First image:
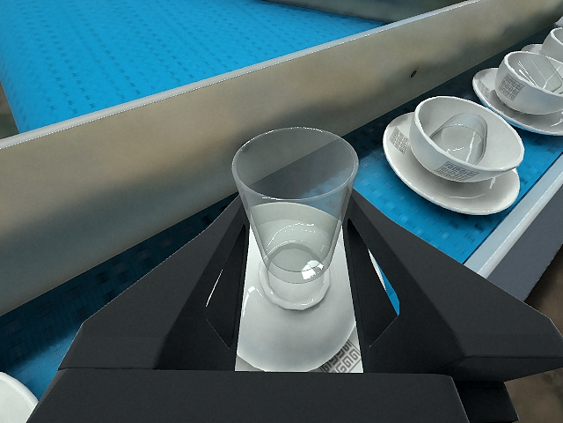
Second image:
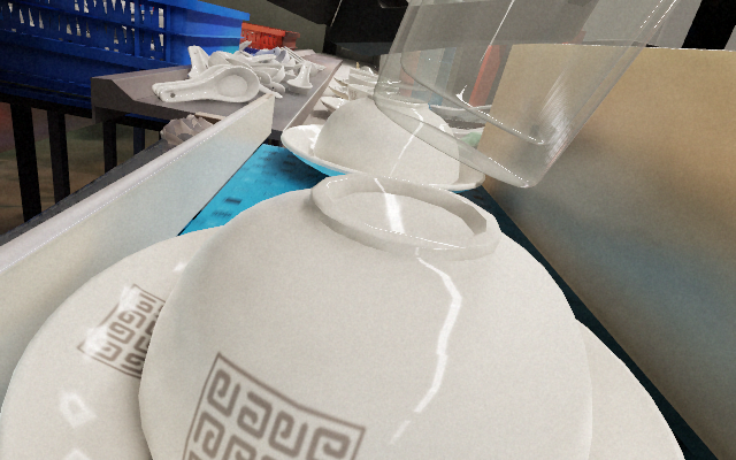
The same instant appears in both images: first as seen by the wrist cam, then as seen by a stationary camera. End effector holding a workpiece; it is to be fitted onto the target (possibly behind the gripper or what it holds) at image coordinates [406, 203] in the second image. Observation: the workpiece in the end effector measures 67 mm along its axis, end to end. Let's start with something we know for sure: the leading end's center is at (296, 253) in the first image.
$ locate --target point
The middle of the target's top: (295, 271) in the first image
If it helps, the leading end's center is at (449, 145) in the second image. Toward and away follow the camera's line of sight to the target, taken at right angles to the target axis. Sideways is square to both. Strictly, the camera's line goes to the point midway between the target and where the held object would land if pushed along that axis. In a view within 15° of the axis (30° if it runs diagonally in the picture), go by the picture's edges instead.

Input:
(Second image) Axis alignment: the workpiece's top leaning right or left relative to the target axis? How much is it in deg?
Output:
right, 15 degrees
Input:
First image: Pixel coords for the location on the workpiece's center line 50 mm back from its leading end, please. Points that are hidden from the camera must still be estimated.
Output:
(295, 189)
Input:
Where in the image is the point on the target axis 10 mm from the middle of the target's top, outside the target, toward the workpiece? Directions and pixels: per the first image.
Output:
(297, 267)
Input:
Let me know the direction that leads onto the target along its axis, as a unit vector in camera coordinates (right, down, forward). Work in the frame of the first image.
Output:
[-0.09, 0.50, 0.86]
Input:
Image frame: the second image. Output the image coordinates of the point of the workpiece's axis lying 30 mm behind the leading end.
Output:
(528, 9)
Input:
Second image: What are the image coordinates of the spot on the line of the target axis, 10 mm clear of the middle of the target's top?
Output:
(416, 162)
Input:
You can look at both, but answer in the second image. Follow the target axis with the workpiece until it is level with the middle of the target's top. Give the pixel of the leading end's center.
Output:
(432, 211)
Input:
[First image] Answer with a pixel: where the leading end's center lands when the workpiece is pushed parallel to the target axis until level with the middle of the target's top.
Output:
(293, 262)
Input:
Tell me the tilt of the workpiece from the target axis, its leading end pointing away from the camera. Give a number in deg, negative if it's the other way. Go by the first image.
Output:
-8
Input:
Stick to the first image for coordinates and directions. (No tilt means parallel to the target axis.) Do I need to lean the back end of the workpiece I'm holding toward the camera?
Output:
Yes.
